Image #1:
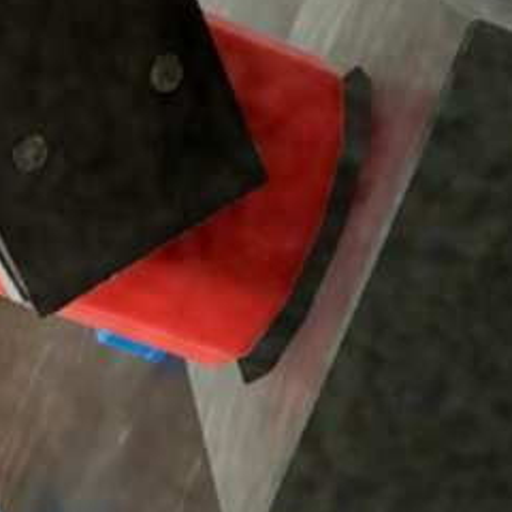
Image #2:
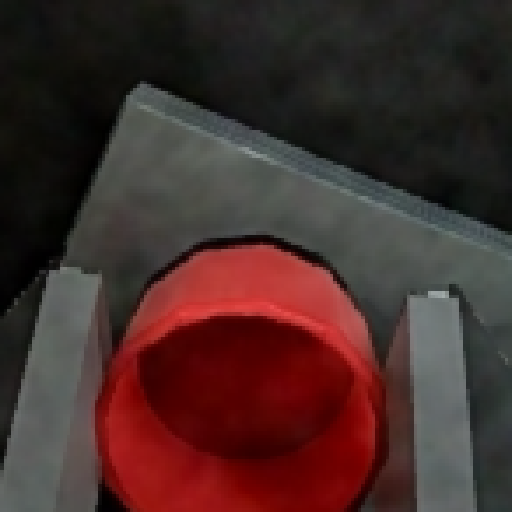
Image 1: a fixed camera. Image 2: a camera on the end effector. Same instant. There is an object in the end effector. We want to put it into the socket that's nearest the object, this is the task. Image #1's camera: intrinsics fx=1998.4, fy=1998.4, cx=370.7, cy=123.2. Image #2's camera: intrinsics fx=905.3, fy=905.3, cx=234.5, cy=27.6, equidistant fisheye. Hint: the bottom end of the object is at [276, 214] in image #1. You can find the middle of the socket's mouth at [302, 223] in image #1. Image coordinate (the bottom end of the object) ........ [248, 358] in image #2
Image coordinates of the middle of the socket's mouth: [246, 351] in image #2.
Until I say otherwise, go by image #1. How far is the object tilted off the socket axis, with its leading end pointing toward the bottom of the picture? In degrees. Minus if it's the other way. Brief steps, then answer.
Leading end at [276, 214]
10 mm back along its center line: [192, 184]
If it were straight, that would be at [191, 183]
The difference has a component of 0.6 px toward the bottom of the picture
At about 9.24 px/mm, that's 0.6 / 9.24 = 0.1 mm
Its tail end leans asin(0.1 / 10) = 1° that way, so its leading end points toward the top of the picture
Final answer: -1
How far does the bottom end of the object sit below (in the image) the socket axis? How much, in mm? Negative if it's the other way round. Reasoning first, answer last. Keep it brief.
Leading end at [276, 214], socket at [302, 223]
Gap along the axis ≈ 3.1 mm
Pushed straight in, it lands at [301, 223]
Its miss has a component of 0.1 px toward the top of the picture
Scale that way ≈ 9.09 px/mm
Offset = 0.1 / 9.09 = 0.0 mm
Final answer: 0.0
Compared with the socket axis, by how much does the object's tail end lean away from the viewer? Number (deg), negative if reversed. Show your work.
Leading end at [276, 214]
10 mm back along its center line: [192, 184]
If it were straight, that would be at [191, 183]
The difference has a component of 1.1 px toward the viewer
At about 1.57 px/mm, that's 1.1 / 1.57 = 0.7 mm
Its tail end leans asin(0.7 / 10) = 4° that way, so its leading end points away from the viewer
Final answer: -4
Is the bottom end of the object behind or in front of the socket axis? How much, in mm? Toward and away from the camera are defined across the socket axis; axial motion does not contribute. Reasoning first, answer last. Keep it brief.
Image #1: leading end at [276, 214], socket at [302, 223]
Image #2: leading end at [248, 358], socket at [246, 351]
Let g be the gap along the axis, d the offset away from image #1's camera, and s the offset downward in image #1
s ≈ 0.0 mm
In image #1 it looks 3.0 mm out along the axis: 0.97 g + 0.23 d = 3.0
In image #2 it looks 0.0 mm across the axis (right is positive): 0.95 d + 0.31 s = 0.0
Solving: g = 3.1 mm, d = 0.0 mm
Final answer: 0.0 mm
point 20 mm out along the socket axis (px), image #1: [132, 161]
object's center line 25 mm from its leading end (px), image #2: [242, 426]
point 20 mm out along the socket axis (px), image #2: [253, 404]
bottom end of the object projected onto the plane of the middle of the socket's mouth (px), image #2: [247, 351]
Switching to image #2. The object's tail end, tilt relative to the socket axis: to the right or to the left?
left
